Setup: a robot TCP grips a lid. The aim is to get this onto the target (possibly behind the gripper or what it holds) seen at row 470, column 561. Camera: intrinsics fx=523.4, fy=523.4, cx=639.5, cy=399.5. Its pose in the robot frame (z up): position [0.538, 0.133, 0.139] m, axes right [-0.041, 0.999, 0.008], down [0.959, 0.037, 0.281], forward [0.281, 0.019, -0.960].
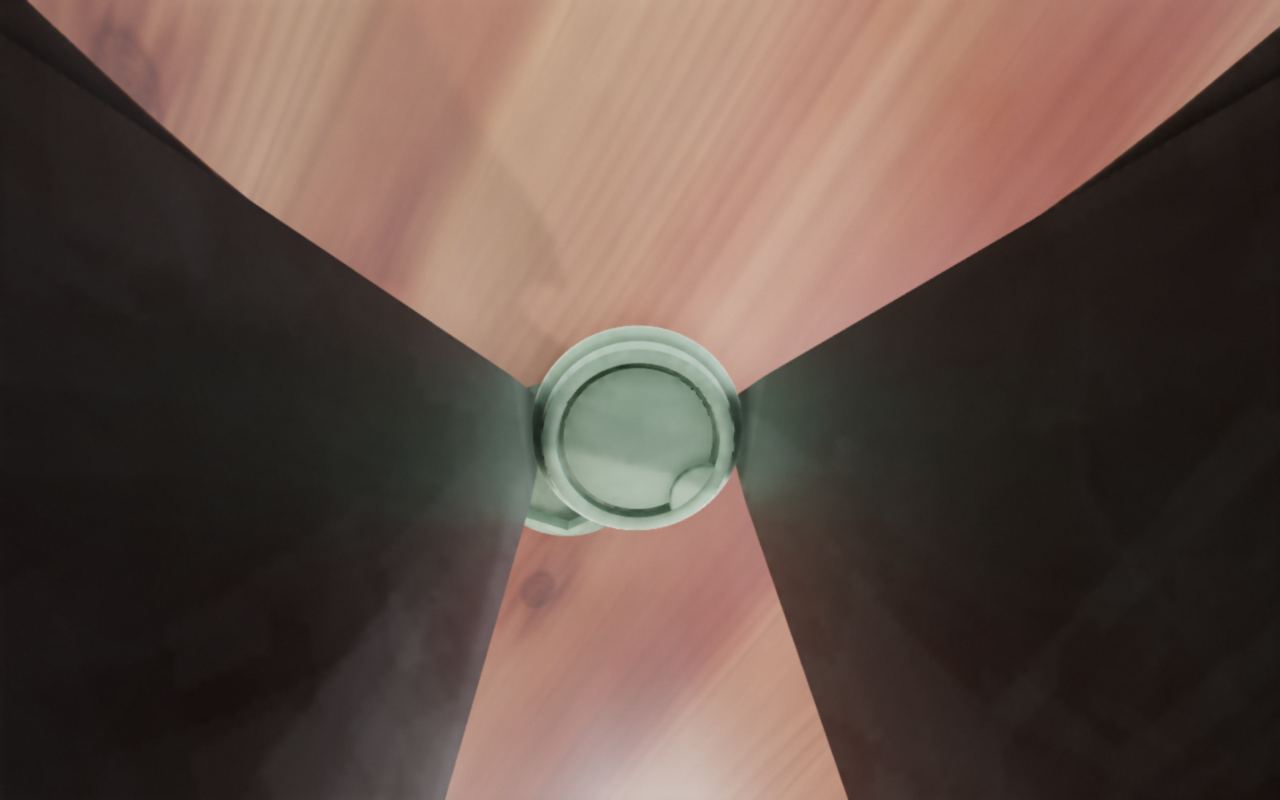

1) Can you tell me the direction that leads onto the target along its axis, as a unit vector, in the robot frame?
[0.00, 0.00, -1.00]
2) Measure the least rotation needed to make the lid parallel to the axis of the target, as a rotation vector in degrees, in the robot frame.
[1, 1, 0]
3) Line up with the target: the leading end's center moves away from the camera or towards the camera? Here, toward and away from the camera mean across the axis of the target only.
Away
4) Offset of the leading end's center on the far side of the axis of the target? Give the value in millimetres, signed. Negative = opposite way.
-16.5
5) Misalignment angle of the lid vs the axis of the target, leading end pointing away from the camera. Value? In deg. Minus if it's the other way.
2
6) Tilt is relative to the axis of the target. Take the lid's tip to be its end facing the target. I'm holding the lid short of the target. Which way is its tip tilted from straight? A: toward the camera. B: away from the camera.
B
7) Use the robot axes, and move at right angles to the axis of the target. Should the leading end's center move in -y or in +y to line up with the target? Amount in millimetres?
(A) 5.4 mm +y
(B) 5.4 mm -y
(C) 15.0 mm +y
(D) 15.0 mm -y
D
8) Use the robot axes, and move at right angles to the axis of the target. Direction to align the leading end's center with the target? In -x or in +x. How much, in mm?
+x, 14.4 mm
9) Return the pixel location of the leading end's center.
(637, 429)
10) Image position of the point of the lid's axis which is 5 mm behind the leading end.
(638, 439)
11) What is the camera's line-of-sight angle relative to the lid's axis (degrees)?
18°
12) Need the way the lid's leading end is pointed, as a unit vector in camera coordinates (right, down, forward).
[-0.03, -0.26, 0.97]
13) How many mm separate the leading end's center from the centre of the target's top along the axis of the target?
13.9 mm
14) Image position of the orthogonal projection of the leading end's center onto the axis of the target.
(550, 502)
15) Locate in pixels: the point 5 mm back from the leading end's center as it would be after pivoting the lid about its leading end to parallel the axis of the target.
(637, 440)
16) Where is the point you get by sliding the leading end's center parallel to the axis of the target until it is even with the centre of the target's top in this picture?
(637, 406)
